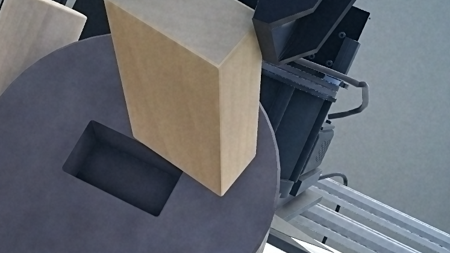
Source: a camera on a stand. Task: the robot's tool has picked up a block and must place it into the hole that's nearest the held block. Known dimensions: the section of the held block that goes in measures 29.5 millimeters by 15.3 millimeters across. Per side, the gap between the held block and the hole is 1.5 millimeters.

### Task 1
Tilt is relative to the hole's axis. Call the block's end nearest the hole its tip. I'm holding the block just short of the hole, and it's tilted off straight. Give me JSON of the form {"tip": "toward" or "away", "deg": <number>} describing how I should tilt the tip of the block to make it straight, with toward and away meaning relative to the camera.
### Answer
{"tip": "away", "deg": 5}
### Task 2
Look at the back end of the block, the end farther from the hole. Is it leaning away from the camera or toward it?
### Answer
Away
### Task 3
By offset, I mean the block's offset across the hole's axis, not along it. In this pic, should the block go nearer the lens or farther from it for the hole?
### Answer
Farther
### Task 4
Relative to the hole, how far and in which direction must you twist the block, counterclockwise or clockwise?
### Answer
Twist it 10° counterclockwise.
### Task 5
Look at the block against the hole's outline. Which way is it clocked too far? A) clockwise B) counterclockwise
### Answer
A
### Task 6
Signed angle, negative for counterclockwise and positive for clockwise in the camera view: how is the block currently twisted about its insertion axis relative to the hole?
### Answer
10°
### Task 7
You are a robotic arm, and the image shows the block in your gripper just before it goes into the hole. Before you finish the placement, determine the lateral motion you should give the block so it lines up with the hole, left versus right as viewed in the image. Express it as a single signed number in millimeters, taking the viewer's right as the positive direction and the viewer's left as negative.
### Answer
-20.1 mm
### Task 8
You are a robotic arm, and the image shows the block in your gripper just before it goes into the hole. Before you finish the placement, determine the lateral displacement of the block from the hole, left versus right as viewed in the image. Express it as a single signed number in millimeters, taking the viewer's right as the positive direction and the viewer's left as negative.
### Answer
+20.1 mm
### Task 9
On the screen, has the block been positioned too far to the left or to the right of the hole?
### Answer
It has been positioned too far to the right.
